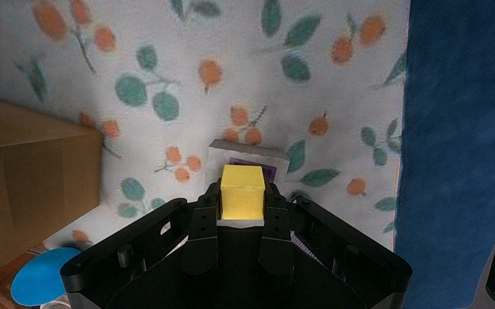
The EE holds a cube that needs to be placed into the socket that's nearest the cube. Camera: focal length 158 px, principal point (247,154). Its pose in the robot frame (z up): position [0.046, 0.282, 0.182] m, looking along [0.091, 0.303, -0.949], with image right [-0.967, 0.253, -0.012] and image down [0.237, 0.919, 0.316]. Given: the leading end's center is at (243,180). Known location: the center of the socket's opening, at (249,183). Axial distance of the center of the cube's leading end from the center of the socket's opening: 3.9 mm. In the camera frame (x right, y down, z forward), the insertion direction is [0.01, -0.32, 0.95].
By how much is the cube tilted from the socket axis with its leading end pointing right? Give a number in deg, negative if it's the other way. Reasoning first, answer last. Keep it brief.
Leading end at (243,180)
30 mm back along its center line: (242,200)
If it were straight, that would be at (242,197)
The difference has a component of 0.8 px right
At about 1.19 px/mm, that's 0.8 / 1.19 = 0.7 mm
Its tail end leans asin(0.7 / 30) = 1° that way, so its leading end points left
=> -1
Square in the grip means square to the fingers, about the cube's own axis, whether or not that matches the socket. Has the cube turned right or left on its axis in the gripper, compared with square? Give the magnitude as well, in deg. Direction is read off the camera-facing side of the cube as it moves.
left, 1 degree
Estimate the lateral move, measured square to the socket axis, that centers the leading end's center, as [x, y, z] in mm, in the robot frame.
[-4.8, 6.5, 0.0]
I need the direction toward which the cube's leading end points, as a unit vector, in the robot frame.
[-0.01, -0.11, -0.99]
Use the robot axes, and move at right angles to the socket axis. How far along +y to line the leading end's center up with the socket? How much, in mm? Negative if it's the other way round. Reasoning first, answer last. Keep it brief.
Move right ≈ 6.5 mm, along [-0.96, 0.29, 0.00]
Move farther from the camera ≈ 4.9 mm, along [0.29, 0.96, 0.00]
y: 6.5 × 0.29 + 4.9 × 0.96 = 6.6 mm
=> 6.6
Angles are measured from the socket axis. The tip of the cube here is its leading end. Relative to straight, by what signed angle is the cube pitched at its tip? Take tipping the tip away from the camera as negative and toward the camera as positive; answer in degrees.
+6°
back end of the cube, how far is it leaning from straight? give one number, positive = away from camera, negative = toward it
+6°
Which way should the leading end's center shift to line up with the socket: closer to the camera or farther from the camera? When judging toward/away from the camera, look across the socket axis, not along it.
farther
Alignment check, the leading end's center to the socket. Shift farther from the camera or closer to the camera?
farther
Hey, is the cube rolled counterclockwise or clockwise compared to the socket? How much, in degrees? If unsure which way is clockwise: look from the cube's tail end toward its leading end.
counterclockwise, 10 degrees
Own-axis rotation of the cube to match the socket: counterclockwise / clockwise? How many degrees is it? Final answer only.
clockwise, 10 degrees
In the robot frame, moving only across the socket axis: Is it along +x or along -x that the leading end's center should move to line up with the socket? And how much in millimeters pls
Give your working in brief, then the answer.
Move right ≈ 6.5 mm, along [-0.96, 0.29, 0.00]
Move farther from the camera ≈ 4.9 mm, along [0.29, 0.96, 0.00]
x: 6.5 × -0.96 + 4.9 × 0.29 = -4.8 mm
=> -x, 4.8 mm
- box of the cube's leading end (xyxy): [224, 164, 261, 196]
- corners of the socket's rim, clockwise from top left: (233,161), (272,168), (264,203), (227,197)
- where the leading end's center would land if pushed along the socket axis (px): (243,179)
